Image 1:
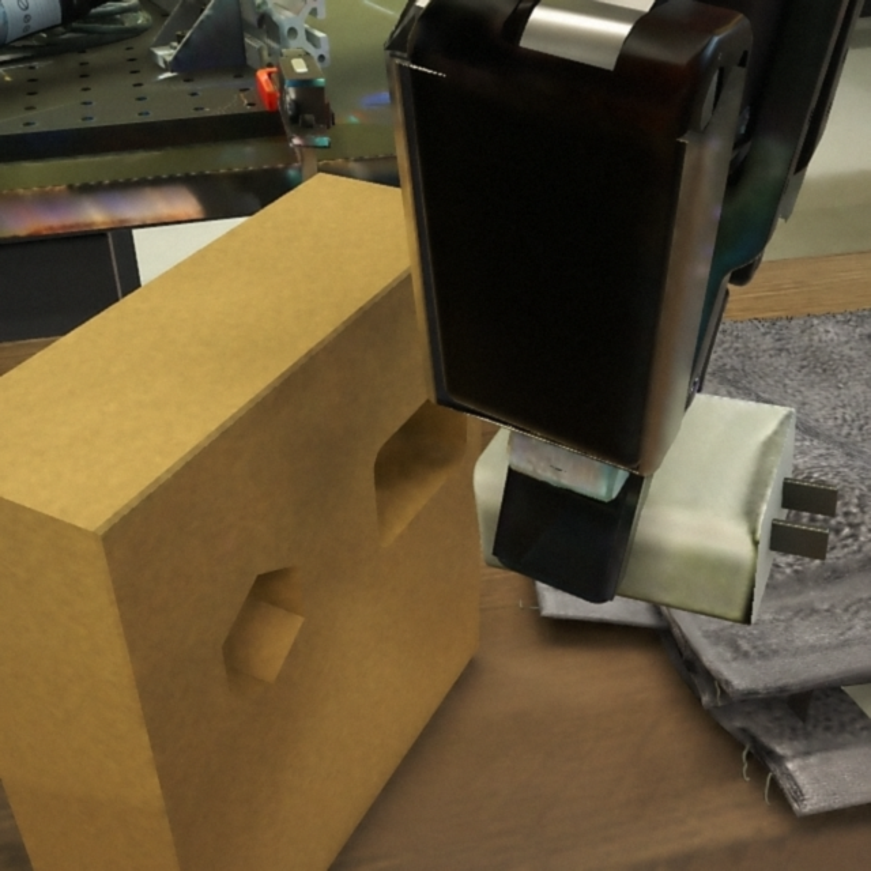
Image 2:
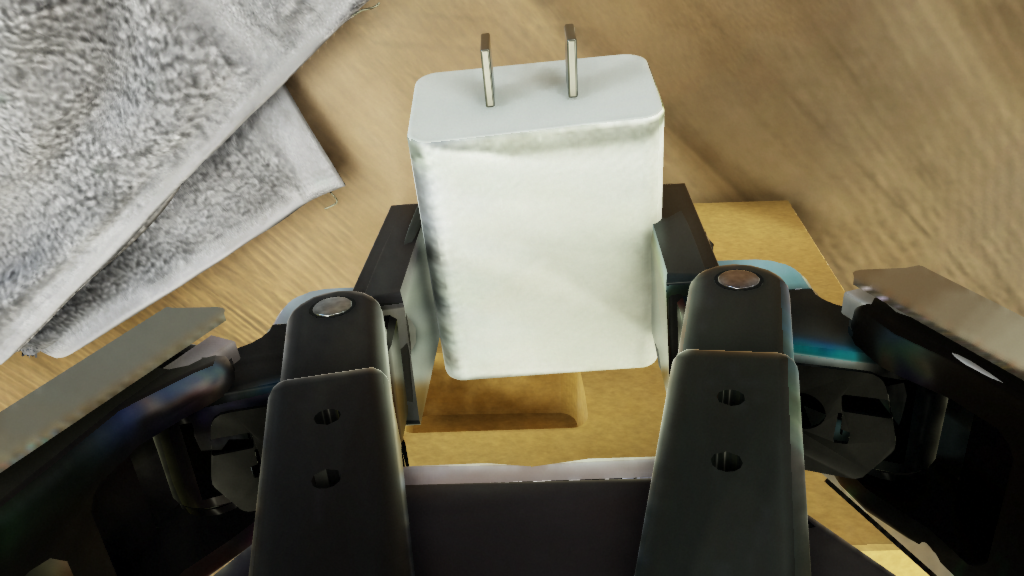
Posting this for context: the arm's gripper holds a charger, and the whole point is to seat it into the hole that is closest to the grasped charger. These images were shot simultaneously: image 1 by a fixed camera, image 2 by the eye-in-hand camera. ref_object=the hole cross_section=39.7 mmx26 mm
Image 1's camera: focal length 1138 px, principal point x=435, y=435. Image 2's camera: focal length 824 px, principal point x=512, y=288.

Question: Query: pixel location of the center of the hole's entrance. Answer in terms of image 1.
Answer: x=424, y=455
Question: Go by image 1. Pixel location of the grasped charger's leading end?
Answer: x=509, y=465
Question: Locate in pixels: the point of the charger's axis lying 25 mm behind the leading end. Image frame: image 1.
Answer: x=641, y=489
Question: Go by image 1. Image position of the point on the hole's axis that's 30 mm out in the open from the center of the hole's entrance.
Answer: x=557, y=495
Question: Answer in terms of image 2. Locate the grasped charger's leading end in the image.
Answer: x=548, y=333
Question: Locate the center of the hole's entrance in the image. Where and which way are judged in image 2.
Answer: x=492, y=388
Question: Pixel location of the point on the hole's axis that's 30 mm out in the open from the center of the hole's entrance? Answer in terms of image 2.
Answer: x=486, y=272
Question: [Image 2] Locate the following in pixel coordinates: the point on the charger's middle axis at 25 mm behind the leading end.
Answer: x=539, y=222
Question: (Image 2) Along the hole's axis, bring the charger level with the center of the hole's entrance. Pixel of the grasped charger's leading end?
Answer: x=549, y=430
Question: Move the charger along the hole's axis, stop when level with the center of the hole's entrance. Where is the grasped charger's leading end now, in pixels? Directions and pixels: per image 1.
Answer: x=394, y=431
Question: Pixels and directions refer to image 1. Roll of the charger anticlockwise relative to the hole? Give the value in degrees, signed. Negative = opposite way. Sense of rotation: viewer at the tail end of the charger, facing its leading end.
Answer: -0.5
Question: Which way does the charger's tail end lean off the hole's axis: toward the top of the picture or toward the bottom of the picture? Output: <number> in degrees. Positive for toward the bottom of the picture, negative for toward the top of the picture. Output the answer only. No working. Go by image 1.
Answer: -5.9
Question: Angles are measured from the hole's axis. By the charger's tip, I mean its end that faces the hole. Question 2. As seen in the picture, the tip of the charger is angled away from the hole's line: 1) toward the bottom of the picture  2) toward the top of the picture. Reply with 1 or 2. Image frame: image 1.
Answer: 1
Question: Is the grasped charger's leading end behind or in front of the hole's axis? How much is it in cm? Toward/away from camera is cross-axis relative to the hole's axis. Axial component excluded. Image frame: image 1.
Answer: In front, 1.7 cm
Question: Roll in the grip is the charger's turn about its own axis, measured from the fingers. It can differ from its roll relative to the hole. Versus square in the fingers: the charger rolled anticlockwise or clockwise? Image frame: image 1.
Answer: Anticlockwise
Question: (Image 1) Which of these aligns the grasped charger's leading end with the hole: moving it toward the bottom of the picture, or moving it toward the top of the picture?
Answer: Down
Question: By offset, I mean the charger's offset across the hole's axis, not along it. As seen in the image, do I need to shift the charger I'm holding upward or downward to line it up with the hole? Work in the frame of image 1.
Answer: downward
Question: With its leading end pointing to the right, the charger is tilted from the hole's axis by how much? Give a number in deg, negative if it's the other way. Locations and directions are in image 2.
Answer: 3.5
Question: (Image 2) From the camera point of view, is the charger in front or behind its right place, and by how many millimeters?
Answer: In front, 13 mm
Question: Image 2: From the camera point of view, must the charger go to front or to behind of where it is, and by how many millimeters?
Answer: To behind, 13 mm
